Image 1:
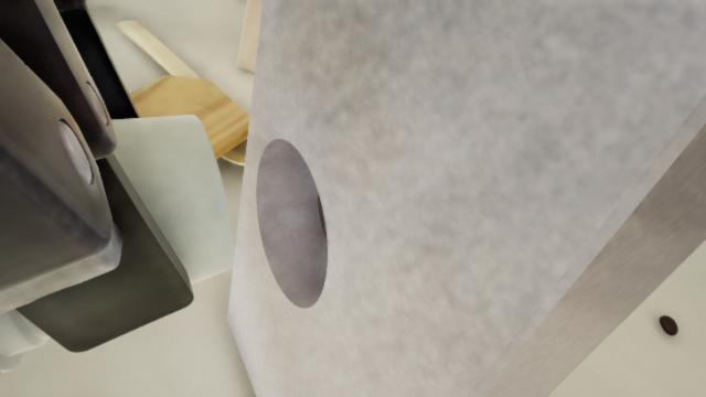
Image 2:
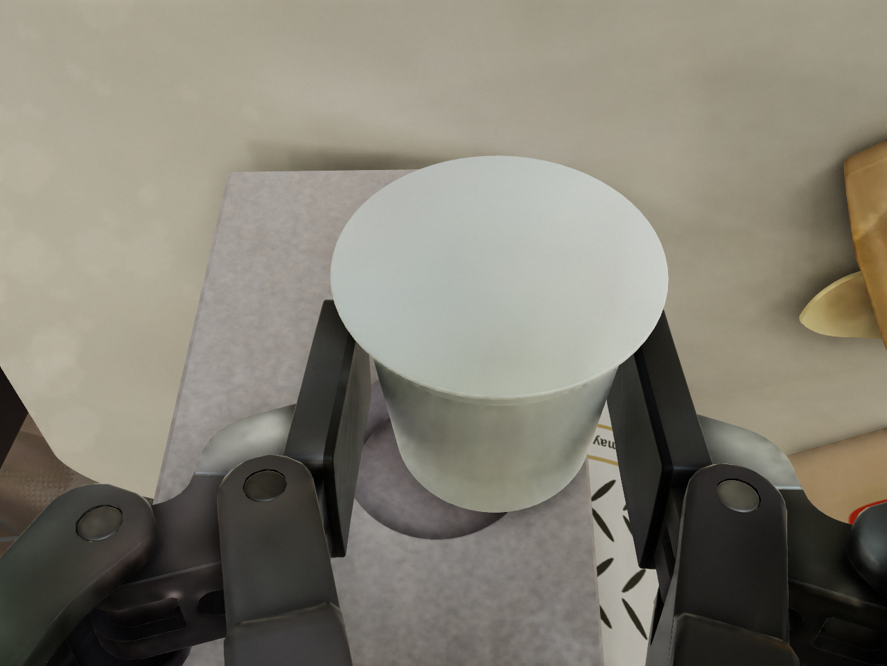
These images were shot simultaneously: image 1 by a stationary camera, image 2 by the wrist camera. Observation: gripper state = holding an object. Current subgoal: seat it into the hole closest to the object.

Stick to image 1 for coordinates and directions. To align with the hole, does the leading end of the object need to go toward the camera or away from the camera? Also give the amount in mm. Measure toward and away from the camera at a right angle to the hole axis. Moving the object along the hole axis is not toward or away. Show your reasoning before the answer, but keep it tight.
Image 1: leading end at (211, 193), hole at (286, 224)
Image 2: leading end at (492, 425), hole at (438, 443)
Let g be the gap along the axis, d the offset away from image 1's camera, and s the offset downward in image 1
s ≈ -10.2 mm
In image 1 it looks 16.1 mm out along the axis: 0.93 g + 0.37 d + 0.02 s = 16.1
In image 2 it looks 10.7 mm across the axis (right is positive): 0.81 d - 0.59 s = 10.7
Solving: g = 15.2 mm, d = 5.8 mm
So: 5.8 mm toward
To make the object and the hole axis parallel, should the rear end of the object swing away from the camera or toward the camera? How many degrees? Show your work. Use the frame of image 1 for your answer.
If it were straight, the object would be seen about 77° from end-on
It's seen about 82° from end-on
Its rear end leans 82 - 77 = 5° away from the camera, so its leading end points toward the camera
So: 5° toward
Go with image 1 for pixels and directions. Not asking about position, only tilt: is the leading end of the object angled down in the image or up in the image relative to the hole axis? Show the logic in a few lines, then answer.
Leading end at (211, 193)
10 mm back along its center line: (167, 202)
If it were straight, that would be at (166, 199)
The difference has a component of 3.6 px down in the image
At about 4.4 px/mm, that's 3.6 / 4.4 = 0.8 mm
Its rear end leans asin(0.8 / 10) = 5° that way, so its leading end points up in the image
So: Up
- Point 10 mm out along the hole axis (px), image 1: (246, 231)
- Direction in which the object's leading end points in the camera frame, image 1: [0.88, -0.23, 0.43]
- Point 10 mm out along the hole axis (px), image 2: (436, 421)
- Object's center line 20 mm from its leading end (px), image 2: (494, 361)
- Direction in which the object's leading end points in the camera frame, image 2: [0.03, 0.64, 0.77]
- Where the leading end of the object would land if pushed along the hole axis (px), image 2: (492, 458)
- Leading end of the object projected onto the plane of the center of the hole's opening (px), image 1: (271, 185)
